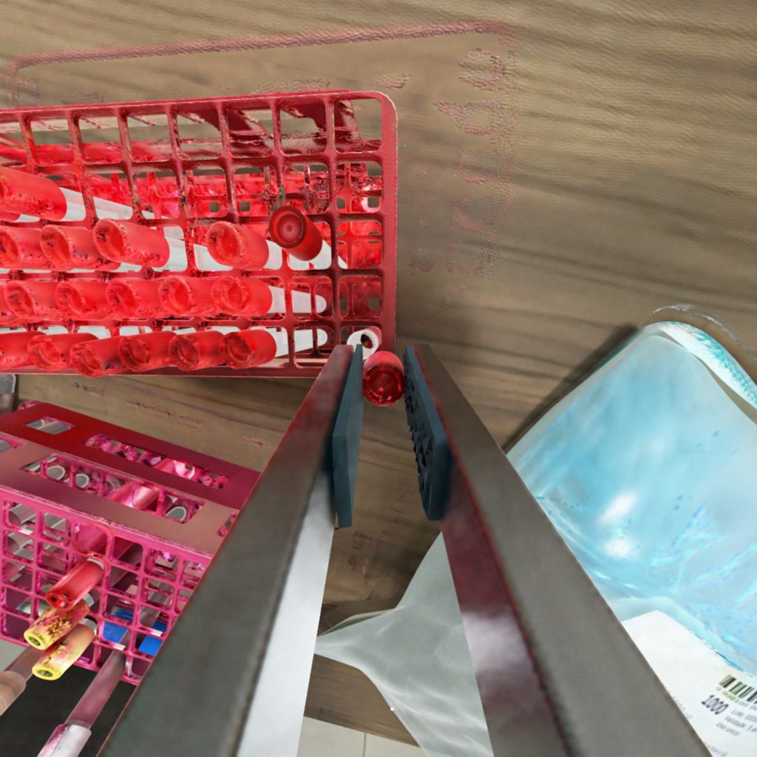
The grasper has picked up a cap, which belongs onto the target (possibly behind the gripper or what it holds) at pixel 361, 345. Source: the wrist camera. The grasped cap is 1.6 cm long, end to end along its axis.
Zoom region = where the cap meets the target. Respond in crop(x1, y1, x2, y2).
crop(330, 290, 440, 400)
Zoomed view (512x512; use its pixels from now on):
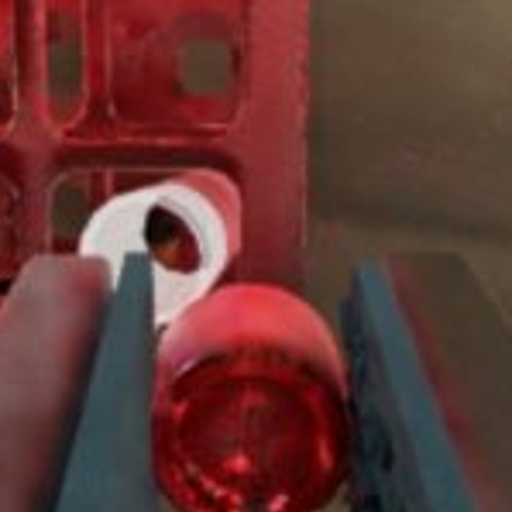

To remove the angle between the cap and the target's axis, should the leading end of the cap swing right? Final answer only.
Yes

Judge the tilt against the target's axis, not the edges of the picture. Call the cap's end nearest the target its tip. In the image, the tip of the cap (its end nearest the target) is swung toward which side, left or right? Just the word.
left

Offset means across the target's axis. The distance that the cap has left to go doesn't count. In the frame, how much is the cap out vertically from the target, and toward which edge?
8.1 mm, toward the bottom edge

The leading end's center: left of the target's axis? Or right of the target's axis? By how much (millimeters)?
Right, 8.9 mm

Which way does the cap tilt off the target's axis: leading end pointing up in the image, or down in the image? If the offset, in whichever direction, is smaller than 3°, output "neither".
Up

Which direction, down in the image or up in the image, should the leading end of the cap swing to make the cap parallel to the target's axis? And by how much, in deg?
Down, 7.7°
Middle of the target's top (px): (145, 259)
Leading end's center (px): (246, 373)
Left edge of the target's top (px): (77, 259)
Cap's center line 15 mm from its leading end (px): (249, 442)
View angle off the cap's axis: 18.0°
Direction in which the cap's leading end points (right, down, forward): [0.00, -0.34, 0.94]
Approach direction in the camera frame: [0.07, -0.21, 0.98]

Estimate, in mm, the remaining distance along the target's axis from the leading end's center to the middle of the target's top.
Can't tell exactly from nearly end-on: probably 0 to 12 mm. A look from the side would settle it.
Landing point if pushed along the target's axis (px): (251, 356)
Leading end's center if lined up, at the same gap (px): (132, 269)
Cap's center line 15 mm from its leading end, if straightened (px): (235, 413)
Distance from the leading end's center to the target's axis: 12.0 mm
